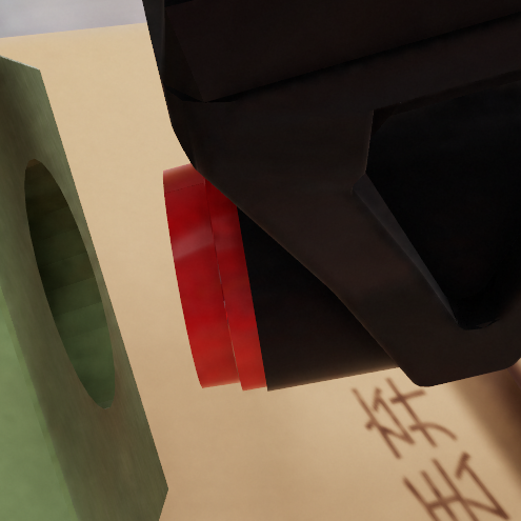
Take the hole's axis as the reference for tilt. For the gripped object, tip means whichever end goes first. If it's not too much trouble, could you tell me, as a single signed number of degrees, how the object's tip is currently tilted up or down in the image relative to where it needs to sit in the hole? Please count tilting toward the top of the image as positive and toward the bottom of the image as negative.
+5.5°

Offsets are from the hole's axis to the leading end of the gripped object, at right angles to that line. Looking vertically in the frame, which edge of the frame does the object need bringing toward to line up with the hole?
The top edge

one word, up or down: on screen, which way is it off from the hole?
down

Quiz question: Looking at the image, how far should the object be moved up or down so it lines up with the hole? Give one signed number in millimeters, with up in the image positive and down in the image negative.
+4.5 mm

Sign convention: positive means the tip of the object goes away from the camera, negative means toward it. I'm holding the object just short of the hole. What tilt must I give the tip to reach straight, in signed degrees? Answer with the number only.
2.6

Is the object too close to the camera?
No.

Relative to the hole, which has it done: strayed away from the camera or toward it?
away
